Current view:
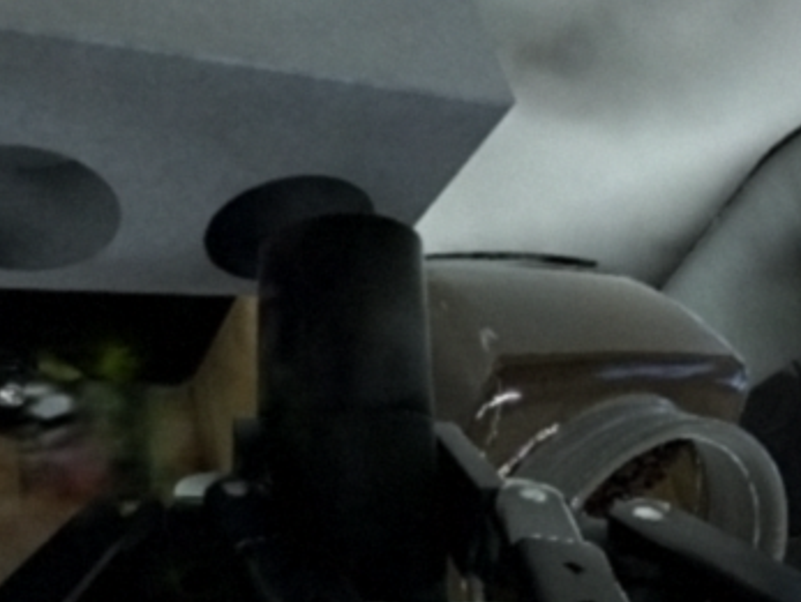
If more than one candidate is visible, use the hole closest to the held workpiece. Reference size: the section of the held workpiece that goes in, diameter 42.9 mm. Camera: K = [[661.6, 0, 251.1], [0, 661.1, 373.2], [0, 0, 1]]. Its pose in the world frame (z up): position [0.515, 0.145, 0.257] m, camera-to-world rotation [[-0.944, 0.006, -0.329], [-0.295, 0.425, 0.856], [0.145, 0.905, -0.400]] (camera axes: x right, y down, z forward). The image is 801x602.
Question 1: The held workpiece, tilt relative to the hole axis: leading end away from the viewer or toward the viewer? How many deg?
7 degrees toward

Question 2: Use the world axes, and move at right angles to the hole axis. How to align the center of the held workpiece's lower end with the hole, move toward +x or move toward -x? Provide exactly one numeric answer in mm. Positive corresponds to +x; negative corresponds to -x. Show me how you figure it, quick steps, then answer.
Move to the right ≈ -11.8 mm, along [-0.87, -0.49, 0.00]
Move away from the viewer ≈ -1.5 mm, along [-0.49, 0.87, 0.00]
x: -11.8 × -0.87 + -1.5 × -0.49 = 11.0 mm
=> 11.0

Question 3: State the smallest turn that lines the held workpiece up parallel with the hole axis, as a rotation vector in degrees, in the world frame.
[11, -6, 0]

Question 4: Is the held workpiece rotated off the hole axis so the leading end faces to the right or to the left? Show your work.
Leading end at (339, 251)
50 mm back along its center line: (344, 439)
If it were straight, that would be at (381, 429)
The difference has a component of 38.5 px to the left
At about 4.24 px/mm, that's 38.5 / 4.24 = 9.1 mm
Its rear end leans asin(9.1 / 50) = 10° that way, so its leading end points to the right
=> right

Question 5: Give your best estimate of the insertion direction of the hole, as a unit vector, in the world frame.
[0.00, 0.00, -1.00]

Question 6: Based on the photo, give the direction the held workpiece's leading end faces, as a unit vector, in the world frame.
[-0.10, -0.19, -0.98]

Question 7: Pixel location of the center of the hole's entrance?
(289, 234)

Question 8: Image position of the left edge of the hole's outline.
(206, 254)

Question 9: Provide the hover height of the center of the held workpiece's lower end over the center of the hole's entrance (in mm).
8.0

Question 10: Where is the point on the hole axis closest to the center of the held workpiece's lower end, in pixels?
(294, 259)

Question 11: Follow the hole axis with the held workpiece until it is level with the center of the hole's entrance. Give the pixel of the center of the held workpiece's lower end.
(333, 226)
